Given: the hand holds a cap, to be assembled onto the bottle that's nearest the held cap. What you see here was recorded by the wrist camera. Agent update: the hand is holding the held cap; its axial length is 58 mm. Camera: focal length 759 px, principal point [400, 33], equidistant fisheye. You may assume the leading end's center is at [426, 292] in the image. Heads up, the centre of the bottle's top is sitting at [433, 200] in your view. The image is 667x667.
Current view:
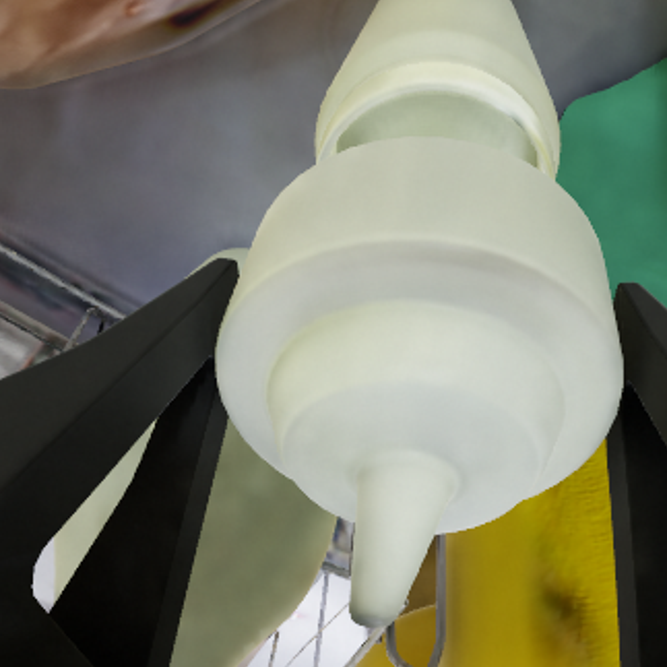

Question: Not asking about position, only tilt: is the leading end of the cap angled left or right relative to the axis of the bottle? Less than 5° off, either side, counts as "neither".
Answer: neither
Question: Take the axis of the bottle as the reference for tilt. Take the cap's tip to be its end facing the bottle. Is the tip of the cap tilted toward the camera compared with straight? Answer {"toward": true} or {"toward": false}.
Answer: {"toward": true}
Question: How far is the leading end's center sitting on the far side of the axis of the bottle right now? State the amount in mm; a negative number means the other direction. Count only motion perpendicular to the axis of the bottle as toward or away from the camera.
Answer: -2.8
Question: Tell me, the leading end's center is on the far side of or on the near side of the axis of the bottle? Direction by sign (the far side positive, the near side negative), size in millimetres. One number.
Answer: -2.8
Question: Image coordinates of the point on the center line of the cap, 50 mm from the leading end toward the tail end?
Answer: [397, 580]
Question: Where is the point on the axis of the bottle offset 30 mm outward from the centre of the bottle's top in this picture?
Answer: [428, 275]
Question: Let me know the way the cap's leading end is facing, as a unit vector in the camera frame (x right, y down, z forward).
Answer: [0.08, -0.33, 0.94]
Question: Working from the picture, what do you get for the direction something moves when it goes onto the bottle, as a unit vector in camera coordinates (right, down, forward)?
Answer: [0.07, -0.21, 0.97]
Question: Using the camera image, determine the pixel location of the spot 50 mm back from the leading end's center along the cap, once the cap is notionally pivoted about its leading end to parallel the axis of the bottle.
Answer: [404, 550]
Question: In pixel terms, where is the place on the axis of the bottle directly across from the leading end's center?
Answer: [425, 307]
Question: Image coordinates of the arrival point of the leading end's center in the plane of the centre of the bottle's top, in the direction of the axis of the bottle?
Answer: [434, 187]
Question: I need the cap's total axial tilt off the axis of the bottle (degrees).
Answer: 7°
